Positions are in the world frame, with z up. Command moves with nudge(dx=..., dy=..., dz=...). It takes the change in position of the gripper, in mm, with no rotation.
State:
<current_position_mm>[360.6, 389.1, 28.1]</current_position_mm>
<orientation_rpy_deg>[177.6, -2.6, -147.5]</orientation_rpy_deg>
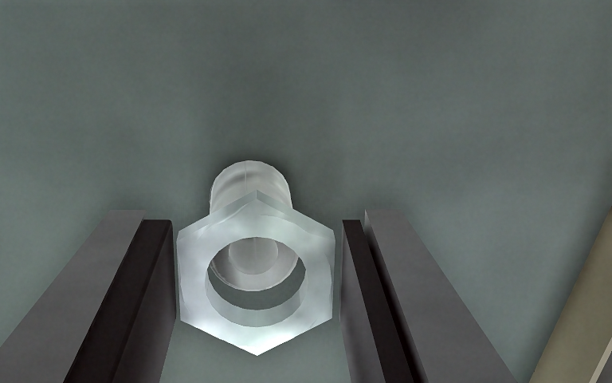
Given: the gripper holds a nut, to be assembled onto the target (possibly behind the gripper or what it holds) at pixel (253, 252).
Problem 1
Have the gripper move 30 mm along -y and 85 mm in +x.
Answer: nudge(dx=85.0, dy=-30.0, dz=0.0)
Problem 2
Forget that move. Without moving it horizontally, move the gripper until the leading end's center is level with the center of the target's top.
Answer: nudge(dx=0.0, dy=0.0, dz=-1.9)
